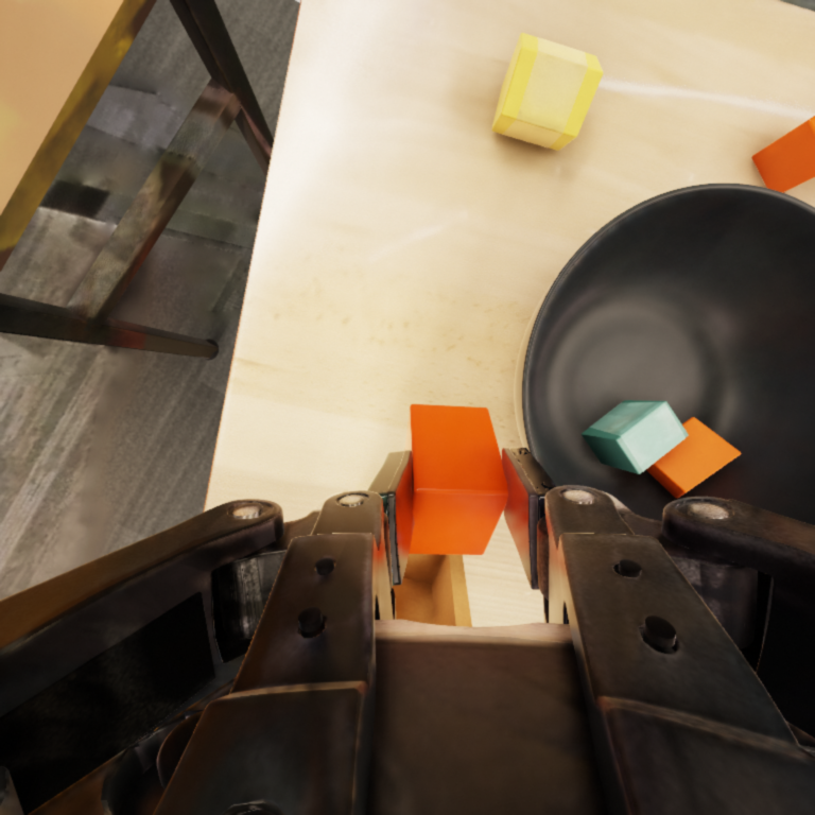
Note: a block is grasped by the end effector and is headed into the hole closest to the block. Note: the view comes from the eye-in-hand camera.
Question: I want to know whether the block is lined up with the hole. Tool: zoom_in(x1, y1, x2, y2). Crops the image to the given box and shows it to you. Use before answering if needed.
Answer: zoom_in(300, 370, 610, 680)
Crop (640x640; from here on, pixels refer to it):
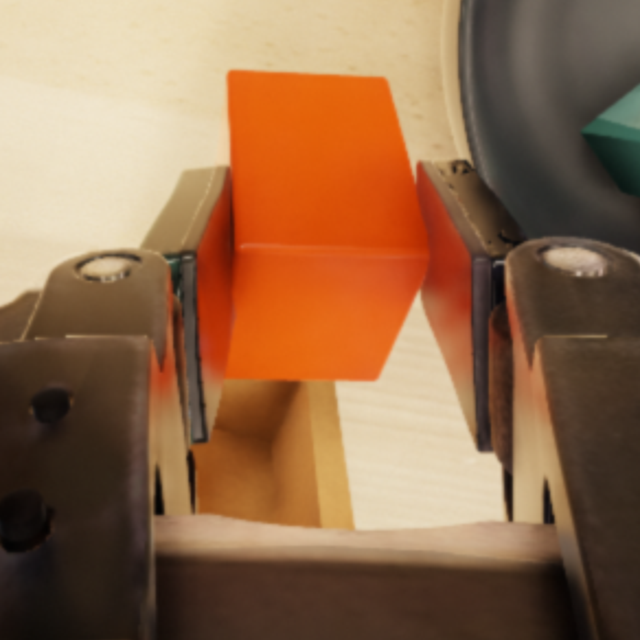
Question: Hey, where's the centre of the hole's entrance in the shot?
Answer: (237,431)
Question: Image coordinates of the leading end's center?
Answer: (287,285)
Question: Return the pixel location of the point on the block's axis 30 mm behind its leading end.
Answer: (314,177)
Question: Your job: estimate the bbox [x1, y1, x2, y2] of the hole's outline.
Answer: [148, 336, 323, 551]
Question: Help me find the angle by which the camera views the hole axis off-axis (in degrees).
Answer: 44 deg
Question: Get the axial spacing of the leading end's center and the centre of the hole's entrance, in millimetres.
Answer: 26 mm
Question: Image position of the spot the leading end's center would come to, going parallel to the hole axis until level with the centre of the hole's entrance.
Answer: (243,387)
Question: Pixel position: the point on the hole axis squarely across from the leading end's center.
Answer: (285,325)
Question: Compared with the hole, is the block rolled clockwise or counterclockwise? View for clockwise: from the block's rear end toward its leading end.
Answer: Counterclockwise
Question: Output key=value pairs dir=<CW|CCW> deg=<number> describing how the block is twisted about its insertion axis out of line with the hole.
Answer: dir=CCW deg=6
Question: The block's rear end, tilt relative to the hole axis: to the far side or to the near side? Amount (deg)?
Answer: Near side, 20 deg
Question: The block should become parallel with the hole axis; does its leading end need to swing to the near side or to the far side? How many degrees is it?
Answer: Near side, 20 deg
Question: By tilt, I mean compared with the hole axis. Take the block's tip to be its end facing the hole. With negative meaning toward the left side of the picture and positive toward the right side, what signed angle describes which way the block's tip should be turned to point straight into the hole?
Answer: -5°
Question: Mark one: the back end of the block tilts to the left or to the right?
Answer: left
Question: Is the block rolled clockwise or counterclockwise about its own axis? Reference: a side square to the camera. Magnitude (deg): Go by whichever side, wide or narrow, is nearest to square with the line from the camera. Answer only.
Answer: Counterclockwise, 17 deg
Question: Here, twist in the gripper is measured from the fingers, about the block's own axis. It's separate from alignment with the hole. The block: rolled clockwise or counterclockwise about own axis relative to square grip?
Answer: Counterclockwise
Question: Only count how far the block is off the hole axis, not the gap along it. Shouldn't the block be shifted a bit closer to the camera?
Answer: Yes
